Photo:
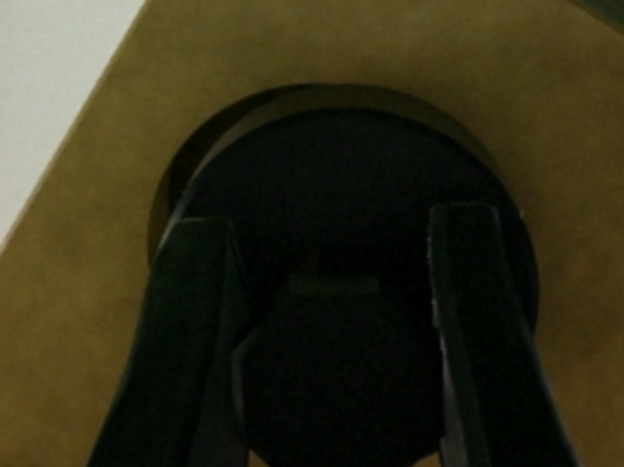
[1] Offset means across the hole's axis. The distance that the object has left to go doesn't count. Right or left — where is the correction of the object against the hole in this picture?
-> Left

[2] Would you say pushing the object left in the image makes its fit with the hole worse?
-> No

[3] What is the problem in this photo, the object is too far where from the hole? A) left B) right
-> B

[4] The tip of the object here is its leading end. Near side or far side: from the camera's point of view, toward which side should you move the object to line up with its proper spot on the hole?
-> Far side

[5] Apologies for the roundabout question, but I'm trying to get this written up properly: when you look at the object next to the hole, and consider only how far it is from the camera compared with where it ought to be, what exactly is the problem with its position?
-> It's too close to the camera

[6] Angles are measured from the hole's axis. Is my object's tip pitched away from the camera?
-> Yes.
